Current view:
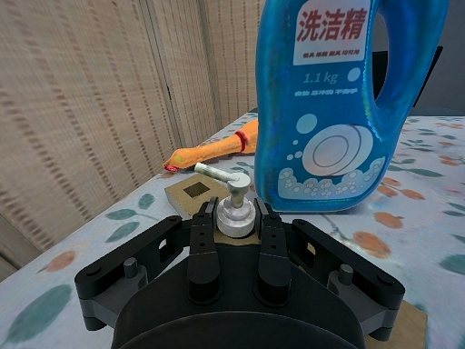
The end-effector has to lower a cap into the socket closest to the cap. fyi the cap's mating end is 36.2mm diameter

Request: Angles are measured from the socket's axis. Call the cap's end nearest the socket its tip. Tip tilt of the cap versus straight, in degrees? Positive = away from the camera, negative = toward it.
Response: +8°

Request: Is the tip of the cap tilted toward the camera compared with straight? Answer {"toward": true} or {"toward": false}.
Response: {"toward": false}

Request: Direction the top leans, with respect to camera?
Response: Toward the camera.

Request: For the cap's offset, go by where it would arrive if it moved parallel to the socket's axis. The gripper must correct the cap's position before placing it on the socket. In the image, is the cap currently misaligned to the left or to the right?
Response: To the left

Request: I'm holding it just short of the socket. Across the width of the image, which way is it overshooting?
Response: To the left.

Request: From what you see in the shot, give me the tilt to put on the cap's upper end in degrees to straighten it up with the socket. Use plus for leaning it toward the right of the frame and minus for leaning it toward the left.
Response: -6°

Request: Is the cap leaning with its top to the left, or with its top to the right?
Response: Top to the right
